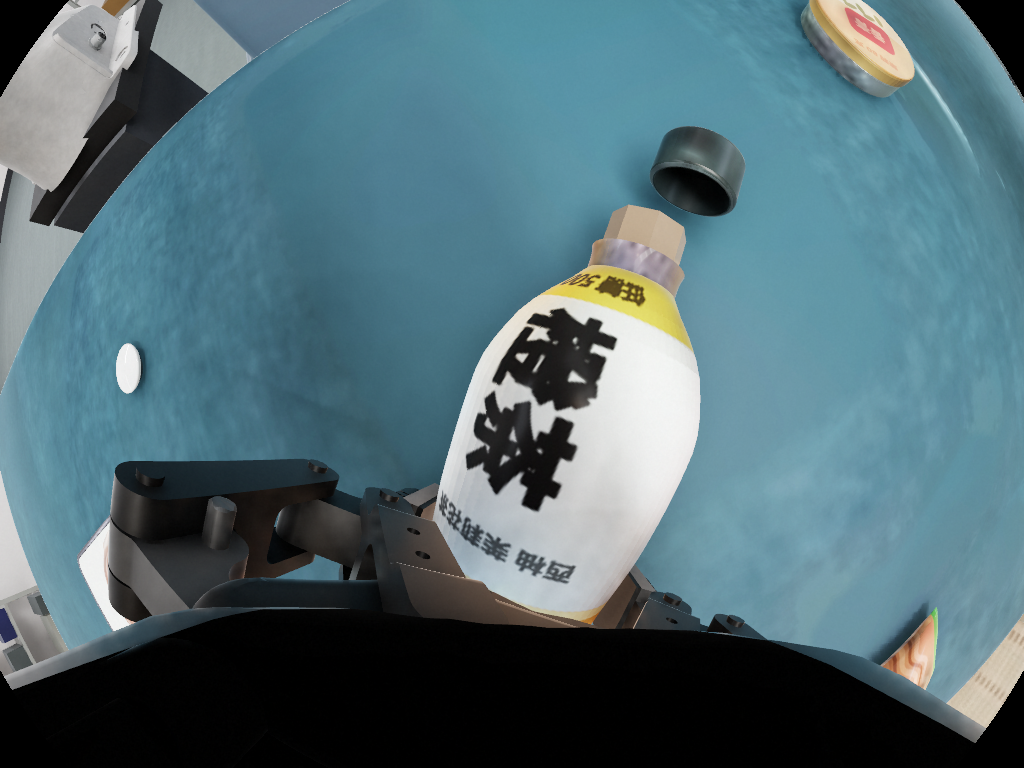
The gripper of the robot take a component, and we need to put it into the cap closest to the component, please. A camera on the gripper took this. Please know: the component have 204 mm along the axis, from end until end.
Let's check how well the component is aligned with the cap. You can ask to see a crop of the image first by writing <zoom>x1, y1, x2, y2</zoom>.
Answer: <zoom>410, 0, 860, 450</zoom>
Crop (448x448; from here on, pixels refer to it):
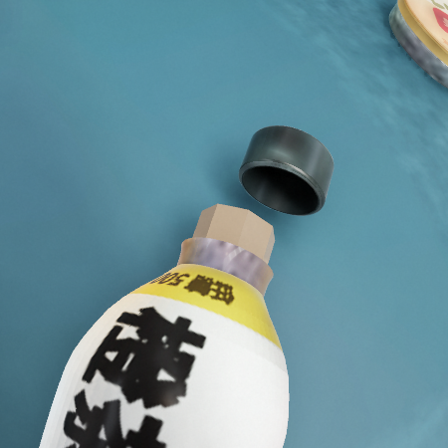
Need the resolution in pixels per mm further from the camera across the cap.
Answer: 1.5
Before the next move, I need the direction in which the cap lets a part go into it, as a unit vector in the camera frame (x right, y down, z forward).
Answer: [0.40, -0.91, -0.06]
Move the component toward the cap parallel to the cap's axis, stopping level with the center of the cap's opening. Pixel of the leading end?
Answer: (255, 181)
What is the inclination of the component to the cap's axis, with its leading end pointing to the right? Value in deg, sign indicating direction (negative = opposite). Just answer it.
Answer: -2.8
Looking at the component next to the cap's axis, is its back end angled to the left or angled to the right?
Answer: Right
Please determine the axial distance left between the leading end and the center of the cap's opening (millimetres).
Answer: 17.4 mm
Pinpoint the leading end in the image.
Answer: (238, 225)
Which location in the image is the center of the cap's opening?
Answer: (280, 191)
